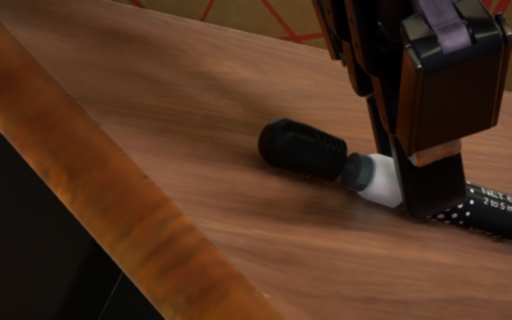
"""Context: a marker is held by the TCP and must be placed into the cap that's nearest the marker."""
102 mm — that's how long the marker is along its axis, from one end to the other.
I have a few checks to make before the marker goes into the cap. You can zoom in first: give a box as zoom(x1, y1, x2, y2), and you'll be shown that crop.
zoom(300, 120, 420, 240)
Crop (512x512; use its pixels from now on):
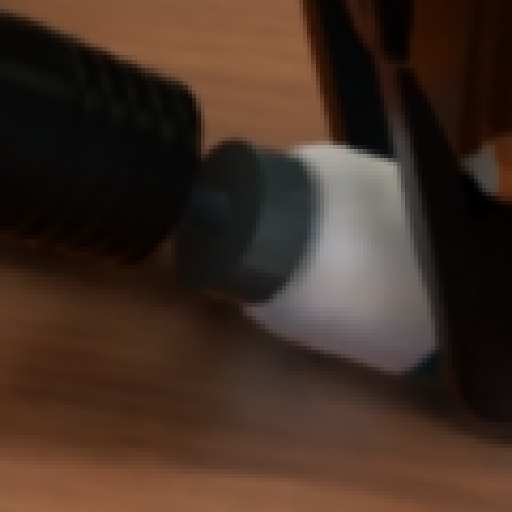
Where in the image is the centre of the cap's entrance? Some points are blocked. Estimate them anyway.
(147, 173)
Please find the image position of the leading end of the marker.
(179, 203)
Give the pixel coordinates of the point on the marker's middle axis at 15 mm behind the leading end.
(331, 249)
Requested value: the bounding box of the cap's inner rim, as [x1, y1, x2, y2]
[97, 88, 198, 257]
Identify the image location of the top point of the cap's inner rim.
(174, 88)
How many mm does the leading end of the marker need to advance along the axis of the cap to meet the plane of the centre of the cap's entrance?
4 mm
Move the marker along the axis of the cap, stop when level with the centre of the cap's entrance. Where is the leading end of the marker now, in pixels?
(134, 188)
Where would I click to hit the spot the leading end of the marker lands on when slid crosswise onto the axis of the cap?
(191, 187)
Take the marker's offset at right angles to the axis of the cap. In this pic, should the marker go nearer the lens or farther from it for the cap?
Nearer
